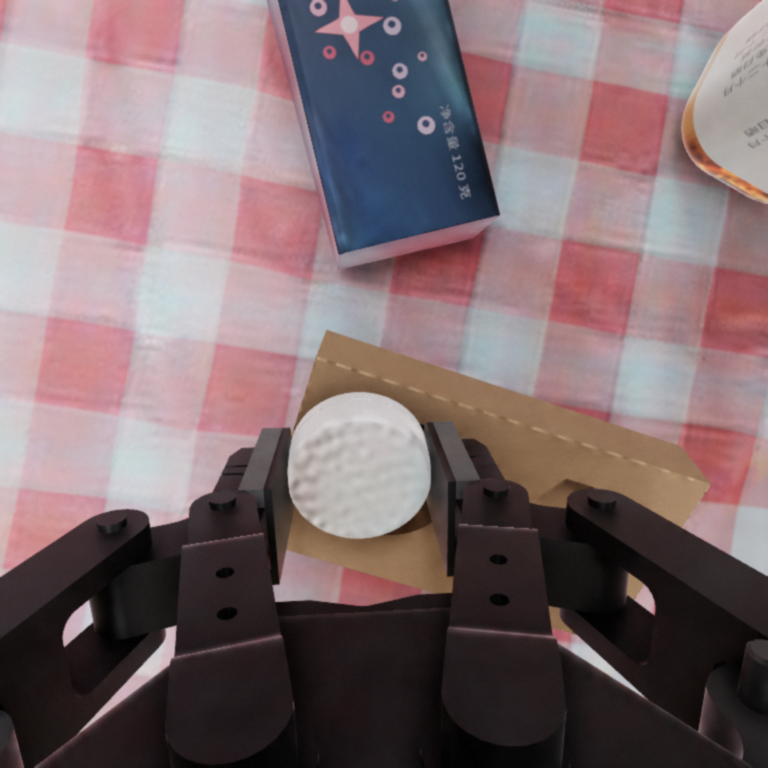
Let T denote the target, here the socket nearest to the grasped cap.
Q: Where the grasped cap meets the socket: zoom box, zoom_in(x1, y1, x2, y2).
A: zoom_in(210, 260, 570, 620)
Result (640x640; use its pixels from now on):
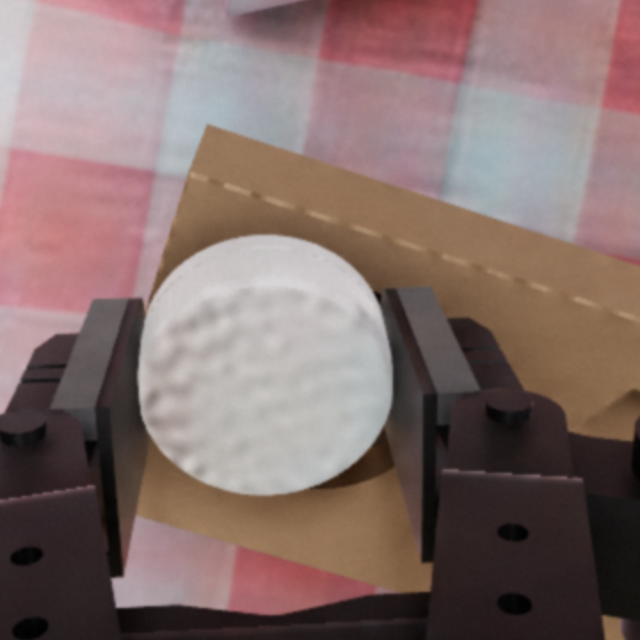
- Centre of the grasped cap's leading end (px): [264, 344]
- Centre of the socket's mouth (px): [315, 388]
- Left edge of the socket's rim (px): [192, 374]
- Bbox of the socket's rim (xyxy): [192, 277, 439, 488]
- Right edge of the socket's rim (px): [438, 401]
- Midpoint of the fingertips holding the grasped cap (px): [266, 372]
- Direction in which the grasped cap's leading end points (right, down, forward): [-0.06, -0.41, 0.91]
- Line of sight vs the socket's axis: 33 degrees
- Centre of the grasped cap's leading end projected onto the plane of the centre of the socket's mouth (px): [267, 326]
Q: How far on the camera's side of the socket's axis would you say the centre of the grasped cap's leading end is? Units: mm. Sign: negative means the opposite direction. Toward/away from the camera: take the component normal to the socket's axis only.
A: +10.0
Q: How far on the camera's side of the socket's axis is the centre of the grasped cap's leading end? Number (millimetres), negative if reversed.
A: +10.0
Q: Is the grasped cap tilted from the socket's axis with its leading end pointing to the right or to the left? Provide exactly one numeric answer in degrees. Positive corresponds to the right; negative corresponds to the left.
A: -6
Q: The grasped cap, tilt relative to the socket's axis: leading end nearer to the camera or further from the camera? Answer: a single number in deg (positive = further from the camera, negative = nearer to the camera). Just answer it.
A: +1
